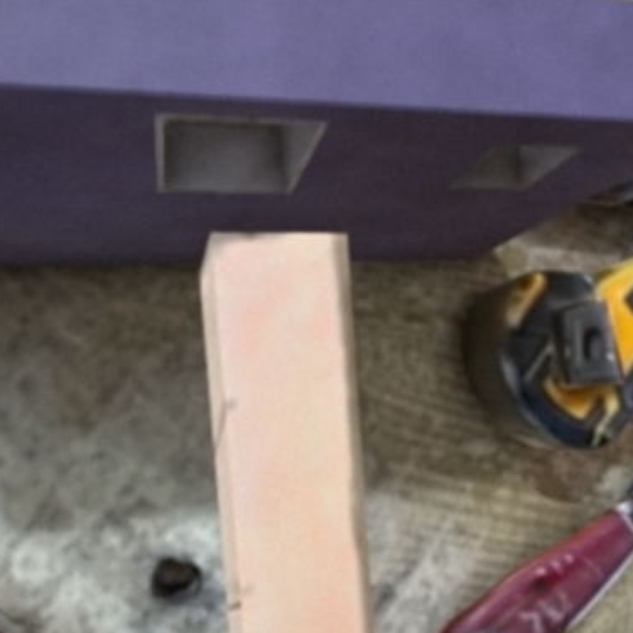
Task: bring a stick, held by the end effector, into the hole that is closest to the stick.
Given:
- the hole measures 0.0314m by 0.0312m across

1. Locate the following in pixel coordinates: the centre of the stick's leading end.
[266, 255]
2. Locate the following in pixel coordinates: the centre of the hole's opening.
[234, 160]
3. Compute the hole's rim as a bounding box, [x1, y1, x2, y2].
[162, 118, 319, 191]
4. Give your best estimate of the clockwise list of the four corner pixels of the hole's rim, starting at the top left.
[162, 118], [319, 125], [285, 191], [164, 189]
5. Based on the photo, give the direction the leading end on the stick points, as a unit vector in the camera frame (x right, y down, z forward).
[-0.08, -1.00, -0.06]
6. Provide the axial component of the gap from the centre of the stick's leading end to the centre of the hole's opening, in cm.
2.45 cm
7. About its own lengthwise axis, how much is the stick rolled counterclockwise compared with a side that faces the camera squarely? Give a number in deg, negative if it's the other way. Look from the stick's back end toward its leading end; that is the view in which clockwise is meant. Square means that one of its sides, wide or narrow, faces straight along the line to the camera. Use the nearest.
-13.0
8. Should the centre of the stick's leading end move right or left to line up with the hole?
left
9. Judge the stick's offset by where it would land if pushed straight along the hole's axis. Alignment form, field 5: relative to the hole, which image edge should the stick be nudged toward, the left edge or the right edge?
Left edge
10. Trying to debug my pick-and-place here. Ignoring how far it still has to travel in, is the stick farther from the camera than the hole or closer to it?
Closer
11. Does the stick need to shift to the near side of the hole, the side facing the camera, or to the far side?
far
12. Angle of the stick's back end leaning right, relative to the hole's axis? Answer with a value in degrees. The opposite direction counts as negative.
-0.2
